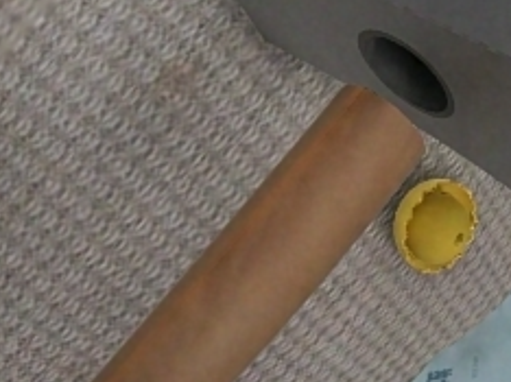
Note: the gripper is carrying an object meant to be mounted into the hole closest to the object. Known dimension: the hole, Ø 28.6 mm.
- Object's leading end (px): (383,121)
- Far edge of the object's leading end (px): (372,132)
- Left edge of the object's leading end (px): (342,87)
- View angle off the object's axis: 71 deg
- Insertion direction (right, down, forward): [0.66, -0.74, -0.10]
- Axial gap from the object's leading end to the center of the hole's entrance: 14.9 mm
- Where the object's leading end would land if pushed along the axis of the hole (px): (416,81)
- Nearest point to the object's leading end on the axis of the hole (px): (372,113)
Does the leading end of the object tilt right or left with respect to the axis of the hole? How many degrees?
Left, 2 deg
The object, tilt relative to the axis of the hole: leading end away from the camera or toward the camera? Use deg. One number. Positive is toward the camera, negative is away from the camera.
-2
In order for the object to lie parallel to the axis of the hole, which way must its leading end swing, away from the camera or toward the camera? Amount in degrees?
Toward, 2 deg
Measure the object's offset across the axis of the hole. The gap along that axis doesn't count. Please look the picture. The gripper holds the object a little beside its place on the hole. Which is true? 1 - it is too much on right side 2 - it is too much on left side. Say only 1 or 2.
1
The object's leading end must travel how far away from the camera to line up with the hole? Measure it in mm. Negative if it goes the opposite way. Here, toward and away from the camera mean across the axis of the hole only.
1.8
